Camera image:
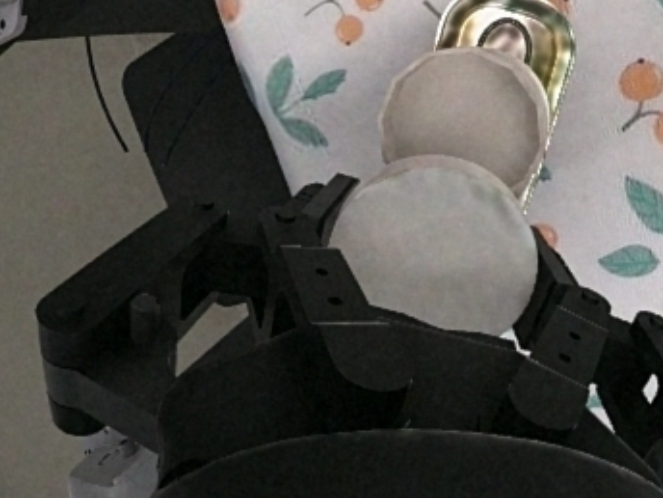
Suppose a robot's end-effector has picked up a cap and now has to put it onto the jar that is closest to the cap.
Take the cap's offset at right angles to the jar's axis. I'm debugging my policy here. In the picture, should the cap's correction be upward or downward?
Upward
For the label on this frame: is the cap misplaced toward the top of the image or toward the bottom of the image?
Bottom
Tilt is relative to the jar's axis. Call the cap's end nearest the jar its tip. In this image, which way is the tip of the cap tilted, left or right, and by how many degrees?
Left, 14.1 degrees
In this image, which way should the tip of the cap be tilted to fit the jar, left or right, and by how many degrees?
Right, 14.1 degrees
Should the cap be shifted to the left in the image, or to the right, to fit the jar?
It should be shifted to the right.
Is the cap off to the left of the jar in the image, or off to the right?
It's off to the left.
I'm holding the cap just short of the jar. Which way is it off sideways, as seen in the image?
Left.
